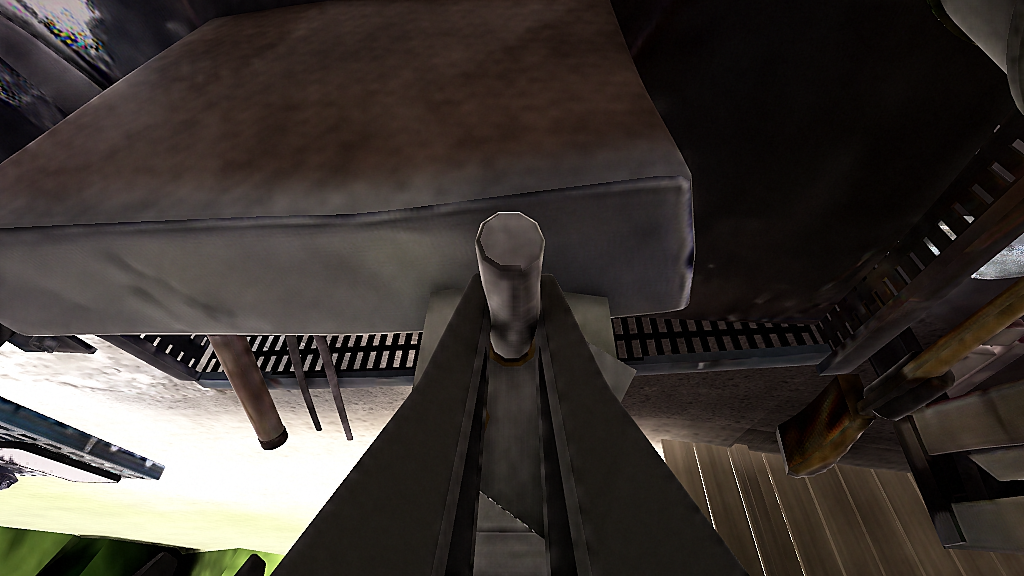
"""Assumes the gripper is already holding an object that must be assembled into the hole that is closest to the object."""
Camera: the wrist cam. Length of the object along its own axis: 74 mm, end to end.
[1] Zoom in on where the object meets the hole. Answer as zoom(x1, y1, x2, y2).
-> zoom(420, 220, 580, 380)
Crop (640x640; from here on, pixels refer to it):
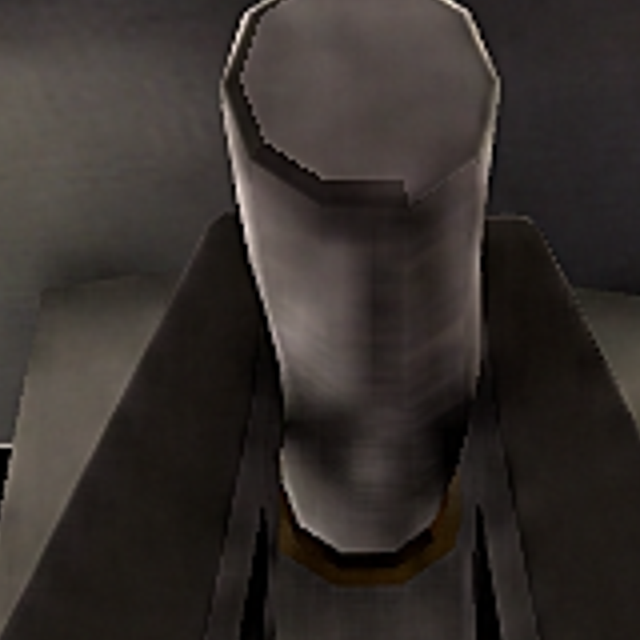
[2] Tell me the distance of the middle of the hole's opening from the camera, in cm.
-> 12.4 cm
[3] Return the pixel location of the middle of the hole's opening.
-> (364, 495)
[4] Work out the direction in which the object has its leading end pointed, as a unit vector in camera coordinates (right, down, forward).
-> [-0.01, 0.28, 0.96]
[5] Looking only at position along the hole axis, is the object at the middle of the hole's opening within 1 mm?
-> no
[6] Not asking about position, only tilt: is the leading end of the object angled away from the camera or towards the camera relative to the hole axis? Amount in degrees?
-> away, 11.0°
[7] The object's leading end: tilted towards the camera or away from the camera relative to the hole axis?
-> away
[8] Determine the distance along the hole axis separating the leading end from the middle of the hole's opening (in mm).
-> 4.7 mm
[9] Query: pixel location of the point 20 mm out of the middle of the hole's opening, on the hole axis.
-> (370, 391)
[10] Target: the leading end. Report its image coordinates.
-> (363, 480)
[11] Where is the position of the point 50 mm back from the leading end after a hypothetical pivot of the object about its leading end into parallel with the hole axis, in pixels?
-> (385, 102)
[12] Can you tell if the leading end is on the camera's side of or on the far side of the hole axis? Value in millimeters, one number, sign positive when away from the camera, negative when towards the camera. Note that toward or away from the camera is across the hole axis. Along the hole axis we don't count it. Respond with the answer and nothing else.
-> -0.5
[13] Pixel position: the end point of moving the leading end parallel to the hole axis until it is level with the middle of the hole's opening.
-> (362, 502)
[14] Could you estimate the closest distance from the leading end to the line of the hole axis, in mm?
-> 0.6 mm
